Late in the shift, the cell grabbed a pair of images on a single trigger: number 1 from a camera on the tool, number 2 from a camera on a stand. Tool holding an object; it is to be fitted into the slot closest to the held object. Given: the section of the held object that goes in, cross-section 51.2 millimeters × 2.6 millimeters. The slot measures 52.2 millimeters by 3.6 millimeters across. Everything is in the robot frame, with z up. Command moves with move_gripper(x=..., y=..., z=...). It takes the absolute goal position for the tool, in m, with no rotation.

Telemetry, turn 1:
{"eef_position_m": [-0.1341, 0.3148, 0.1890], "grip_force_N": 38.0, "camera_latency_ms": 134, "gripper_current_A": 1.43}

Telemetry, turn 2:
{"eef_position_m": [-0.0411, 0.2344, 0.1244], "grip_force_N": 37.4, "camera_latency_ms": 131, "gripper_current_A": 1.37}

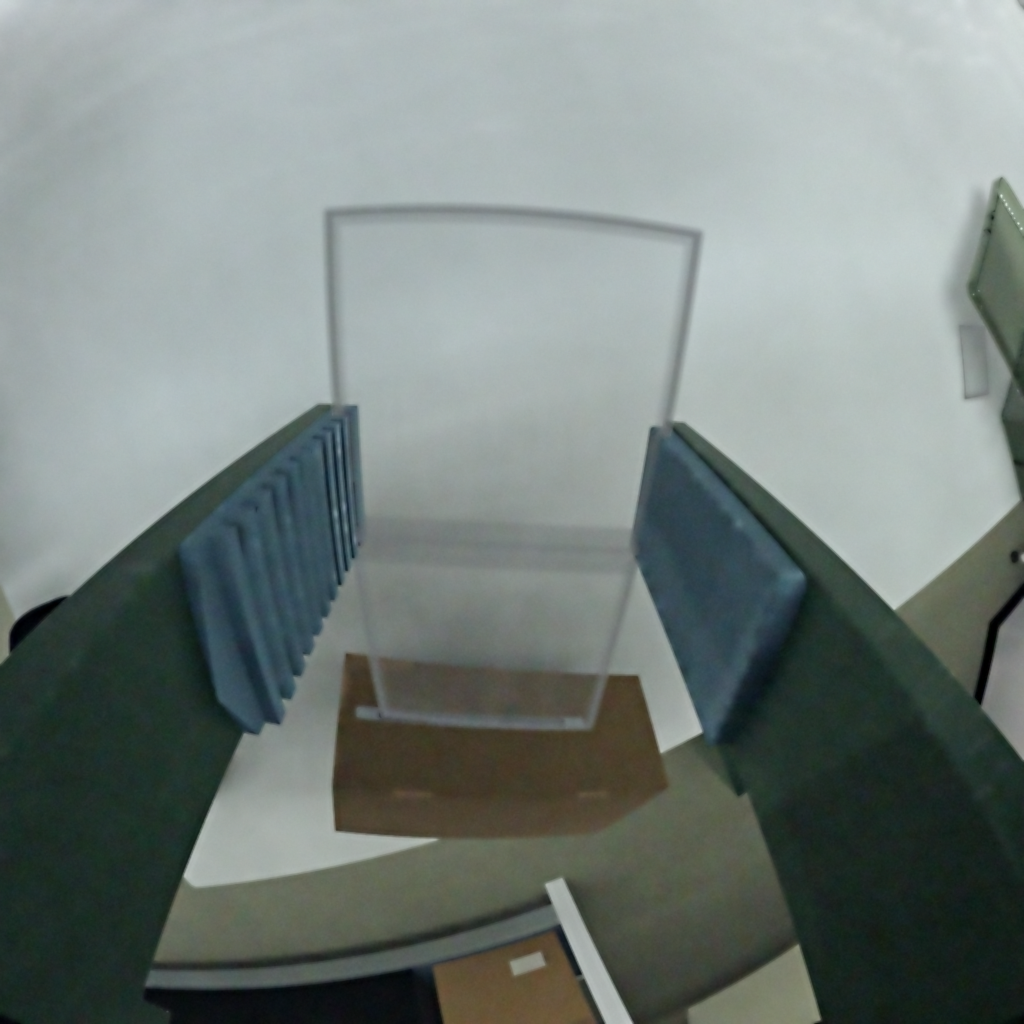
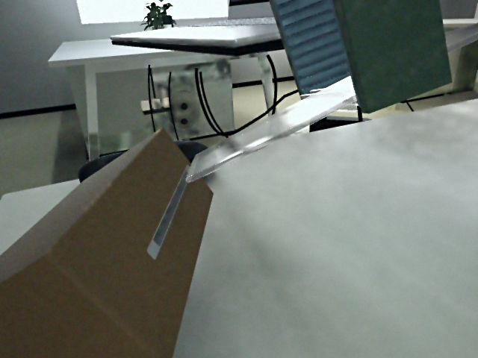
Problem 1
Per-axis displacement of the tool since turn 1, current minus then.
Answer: [0.0930, -0.0804, -0.0646]
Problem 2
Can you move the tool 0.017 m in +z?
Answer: move_gripper(x=-0.0411, y=0.2344, z=0.1414)
